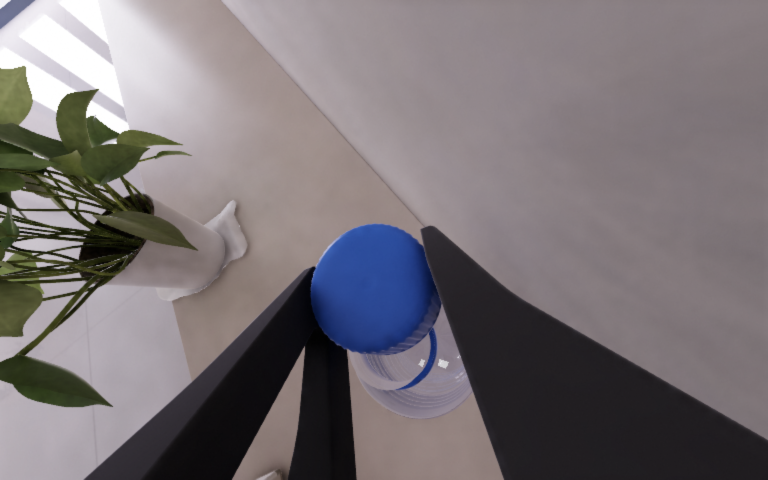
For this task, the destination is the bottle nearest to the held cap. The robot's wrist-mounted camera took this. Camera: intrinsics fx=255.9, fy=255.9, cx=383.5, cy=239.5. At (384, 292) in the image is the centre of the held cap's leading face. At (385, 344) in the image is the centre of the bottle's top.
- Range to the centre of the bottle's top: 8.7 cm
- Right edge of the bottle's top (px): (426, 344)
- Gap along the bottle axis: 20 mm
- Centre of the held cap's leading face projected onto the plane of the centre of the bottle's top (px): (400, 300)
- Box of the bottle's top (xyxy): [348, 302, 426, 389]
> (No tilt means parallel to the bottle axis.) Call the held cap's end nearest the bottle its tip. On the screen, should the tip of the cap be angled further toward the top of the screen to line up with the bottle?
Yes
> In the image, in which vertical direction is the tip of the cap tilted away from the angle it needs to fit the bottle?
Down
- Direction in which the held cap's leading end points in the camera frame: [0.30, 0.37, 0.88]
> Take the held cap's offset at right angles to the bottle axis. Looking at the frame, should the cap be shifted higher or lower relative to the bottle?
Lower
